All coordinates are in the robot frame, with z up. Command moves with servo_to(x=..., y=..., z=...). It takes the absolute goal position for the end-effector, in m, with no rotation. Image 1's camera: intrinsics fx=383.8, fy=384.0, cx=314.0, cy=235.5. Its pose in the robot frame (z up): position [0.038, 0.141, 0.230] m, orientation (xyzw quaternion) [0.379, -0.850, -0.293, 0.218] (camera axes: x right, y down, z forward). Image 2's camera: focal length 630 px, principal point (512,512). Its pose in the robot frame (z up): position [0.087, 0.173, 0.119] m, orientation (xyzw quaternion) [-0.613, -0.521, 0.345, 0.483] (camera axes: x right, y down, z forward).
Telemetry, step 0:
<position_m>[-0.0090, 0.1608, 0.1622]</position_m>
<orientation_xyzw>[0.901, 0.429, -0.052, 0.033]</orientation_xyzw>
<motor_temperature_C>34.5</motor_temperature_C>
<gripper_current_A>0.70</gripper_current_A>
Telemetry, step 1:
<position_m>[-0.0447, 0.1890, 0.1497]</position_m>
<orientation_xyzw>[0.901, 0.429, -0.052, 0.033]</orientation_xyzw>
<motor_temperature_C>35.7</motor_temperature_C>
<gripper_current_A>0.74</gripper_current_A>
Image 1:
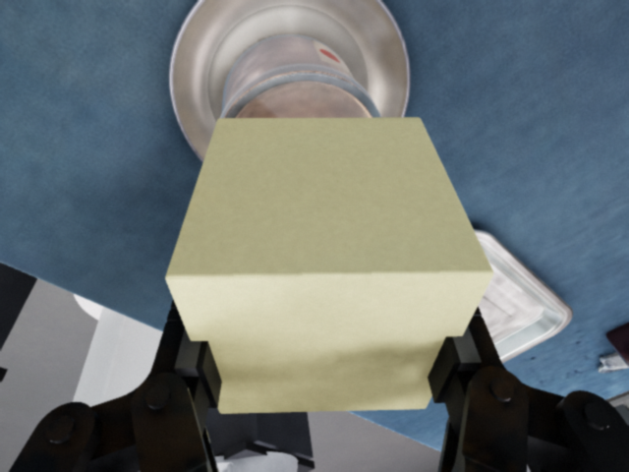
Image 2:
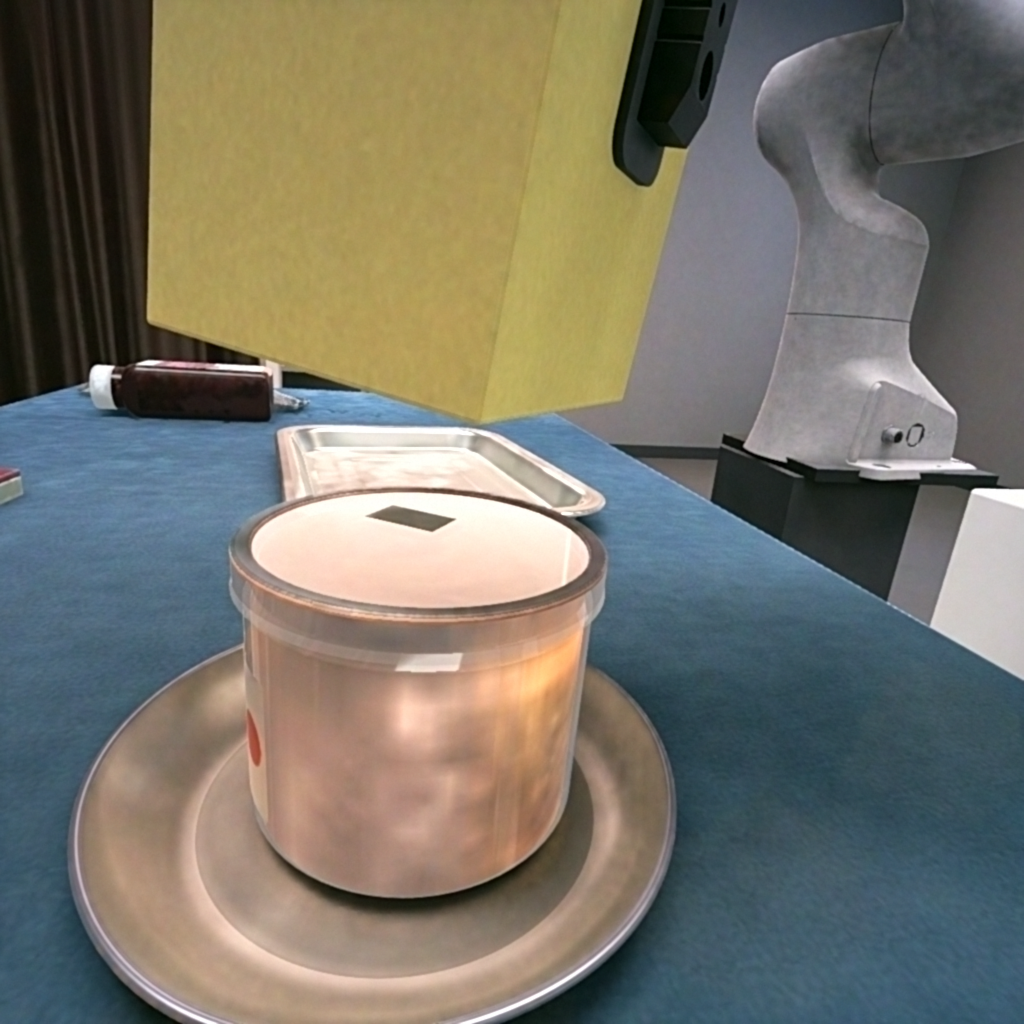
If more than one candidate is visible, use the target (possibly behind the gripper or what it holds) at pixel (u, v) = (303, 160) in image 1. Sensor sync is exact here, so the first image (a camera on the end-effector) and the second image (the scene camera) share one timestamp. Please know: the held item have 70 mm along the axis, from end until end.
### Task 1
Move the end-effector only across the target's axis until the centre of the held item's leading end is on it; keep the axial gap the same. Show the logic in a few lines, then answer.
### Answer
Now at [-0.0447, 0.1890, 0.1497]
Move by [-0.0027, 0.0038, 0.0000]
x: -0.0447 - 0.0027 = -0.0474
y: 0.1890 + 0.0038 = 0.1928
z: 0.1497 + 0.0000 = 0.1497
So: servo_to(x=-0.0474, y=0.1928, z=0.1497)
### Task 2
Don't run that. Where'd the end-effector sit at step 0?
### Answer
[-0.0090, 0.1608, 0.1622]
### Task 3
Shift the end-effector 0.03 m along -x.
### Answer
servo_to(x=-0.0747, y=0.1890, z=0.1497)
